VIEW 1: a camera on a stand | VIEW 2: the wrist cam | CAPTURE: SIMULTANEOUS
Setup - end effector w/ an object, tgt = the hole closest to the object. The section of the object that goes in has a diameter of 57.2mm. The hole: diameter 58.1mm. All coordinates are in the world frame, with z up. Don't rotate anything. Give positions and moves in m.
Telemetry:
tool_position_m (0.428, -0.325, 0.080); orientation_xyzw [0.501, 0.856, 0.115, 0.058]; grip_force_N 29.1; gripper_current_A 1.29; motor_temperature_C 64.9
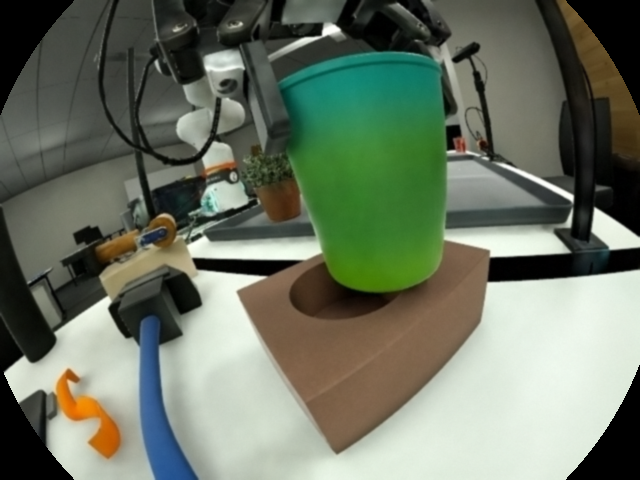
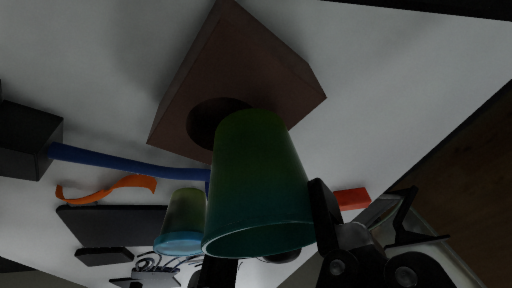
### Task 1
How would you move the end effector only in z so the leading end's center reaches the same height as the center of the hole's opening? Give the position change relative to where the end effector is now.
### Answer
(0.000, 0.000, -0.009)
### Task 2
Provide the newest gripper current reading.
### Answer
1.29 A
